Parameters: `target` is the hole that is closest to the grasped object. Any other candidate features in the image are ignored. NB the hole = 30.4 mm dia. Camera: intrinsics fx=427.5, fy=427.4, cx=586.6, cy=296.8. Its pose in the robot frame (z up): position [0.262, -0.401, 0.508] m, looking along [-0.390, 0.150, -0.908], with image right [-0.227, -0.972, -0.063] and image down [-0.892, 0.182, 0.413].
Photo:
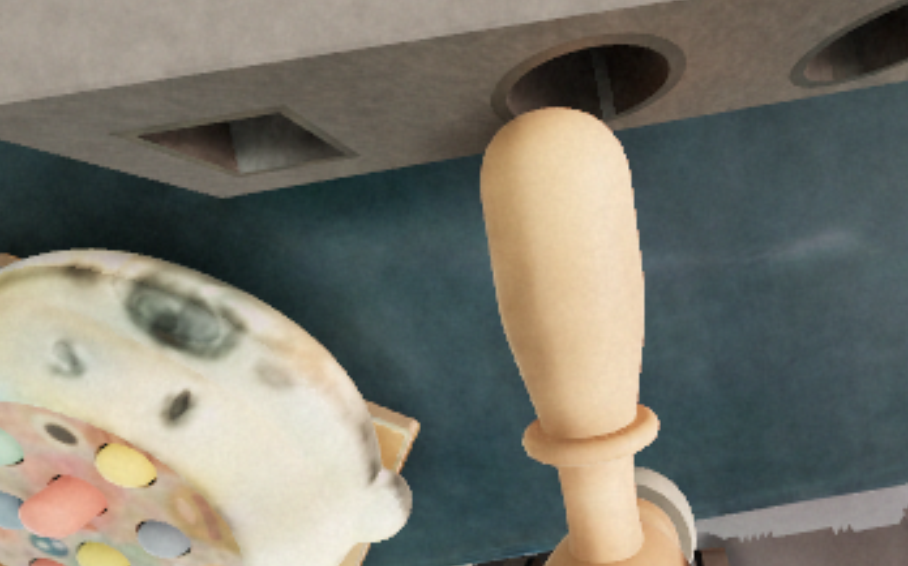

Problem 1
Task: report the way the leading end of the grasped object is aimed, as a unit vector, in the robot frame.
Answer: [0.93, -0.05, -0.36]
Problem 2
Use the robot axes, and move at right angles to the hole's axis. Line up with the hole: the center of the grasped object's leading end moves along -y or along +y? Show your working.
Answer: Move right ≈ 8.8 mm, along [-0.04, -0.99, -0.11]
Move farther from the camera ≈ -5.2 mm, along [-0.36, 0.11, -0.93]
y: 8.8 × -0.99 + -5.2 × 0.11 = -9.3 mm
Final answer: -y
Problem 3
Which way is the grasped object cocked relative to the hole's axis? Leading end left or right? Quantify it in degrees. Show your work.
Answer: Leading end at [546, 116]
50 mm back along its center line: [581, 361]
If it were straight, that would be at [593, 359]
The difference has a component of 12.8 px left
At about 4.87 px/mm, that's 12.8 / 4.87 = 2.6 mm
Its back end leans asin(2.6 / 50) = 3° that way, so its leading end points right
Final answer: Right, 3°
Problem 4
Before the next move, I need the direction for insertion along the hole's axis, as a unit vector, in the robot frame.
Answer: [0.93, 0.00, -0.36]
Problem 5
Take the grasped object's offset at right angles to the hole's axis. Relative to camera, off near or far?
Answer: Far
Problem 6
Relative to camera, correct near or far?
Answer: Near
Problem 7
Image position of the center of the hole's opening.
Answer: [588, 92]
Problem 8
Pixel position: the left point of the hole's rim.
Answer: [508, 108]
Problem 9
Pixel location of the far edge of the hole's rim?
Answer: [590, 122]
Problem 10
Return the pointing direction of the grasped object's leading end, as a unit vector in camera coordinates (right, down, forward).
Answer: [-0.14, -0.99, -0.04]
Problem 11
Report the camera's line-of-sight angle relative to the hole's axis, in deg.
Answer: 67°
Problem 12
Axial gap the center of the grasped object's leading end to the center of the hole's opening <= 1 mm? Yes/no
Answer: Yes
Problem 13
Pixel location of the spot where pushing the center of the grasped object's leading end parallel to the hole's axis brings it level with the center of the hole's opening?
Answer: [545, 112]
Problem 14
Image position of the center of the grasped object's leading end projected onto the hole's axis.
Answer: [588, 96]
